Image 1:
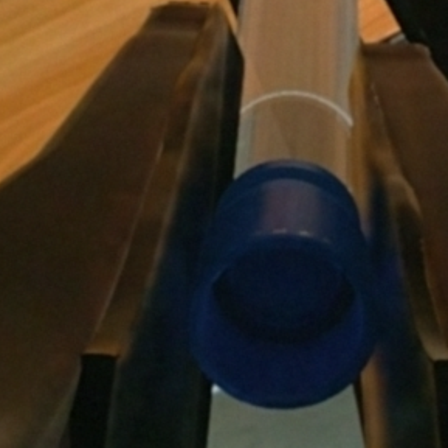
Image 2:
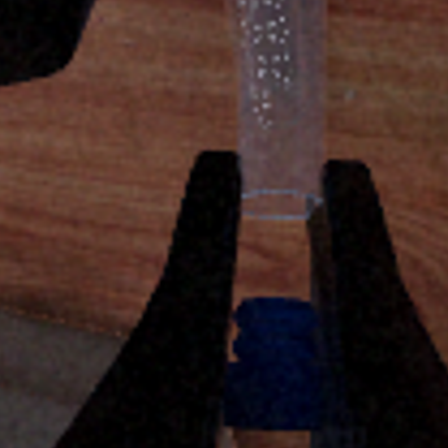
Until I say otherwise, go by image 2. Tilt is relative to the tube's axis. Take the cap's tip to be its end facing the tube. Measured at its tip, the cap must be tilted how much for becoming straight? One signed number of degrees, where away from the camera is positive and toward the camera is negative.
+6°
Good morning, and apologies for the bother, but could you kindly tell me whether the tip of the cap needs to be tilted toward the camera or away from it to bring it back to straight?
Away
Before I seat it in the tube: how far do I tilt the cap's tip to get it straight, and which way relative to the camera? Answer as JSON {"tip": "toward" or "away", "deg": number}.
{"tip": "away", "deg": 6}
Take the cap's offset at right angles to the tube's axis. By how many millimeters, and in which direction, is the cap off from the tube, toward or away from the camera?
1.6 mm away from the camera
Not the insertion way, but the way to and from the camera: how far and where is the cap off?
1.6 mm too far from the camera
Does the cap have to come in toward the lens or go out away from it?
in
